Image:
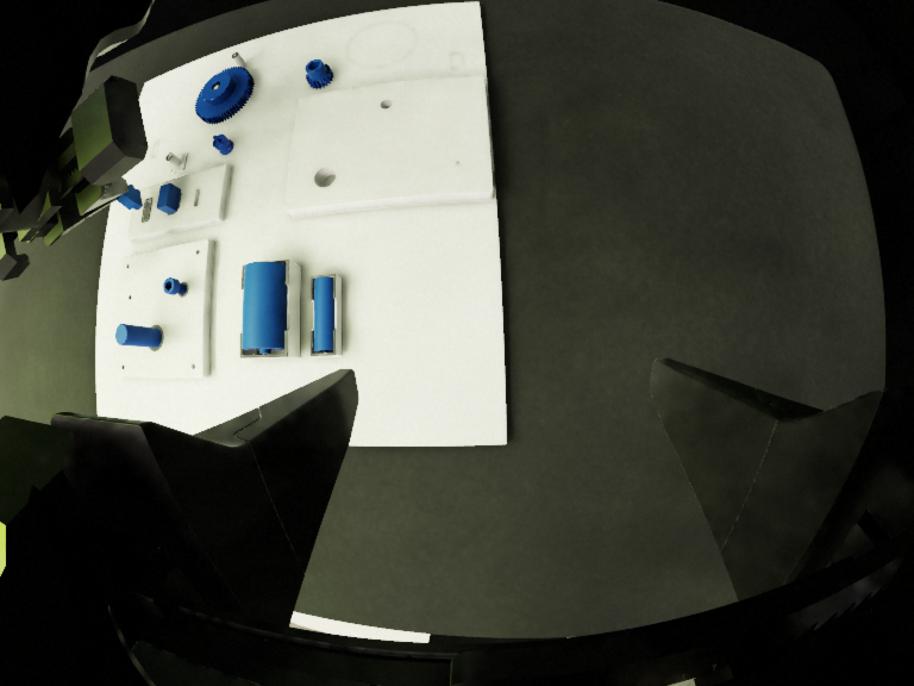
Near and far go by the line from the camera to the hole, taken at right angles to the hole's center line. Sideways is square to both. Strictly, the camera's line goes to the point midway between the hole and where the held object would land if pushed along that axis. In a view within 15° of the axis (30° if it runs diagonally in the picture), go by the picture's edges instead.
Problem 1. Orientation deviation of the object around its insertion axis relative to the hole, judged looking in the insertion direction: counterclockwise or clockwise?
counterclockwise
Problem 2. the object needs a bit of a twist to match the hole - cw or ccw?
cw
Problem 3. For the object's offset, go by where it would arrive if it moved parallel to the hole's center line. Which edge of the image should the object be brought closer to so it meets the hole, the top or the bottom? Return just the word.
bottom
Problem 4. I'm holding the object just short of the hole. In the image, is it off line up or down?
up
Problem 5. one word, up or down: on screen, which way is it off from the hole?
up
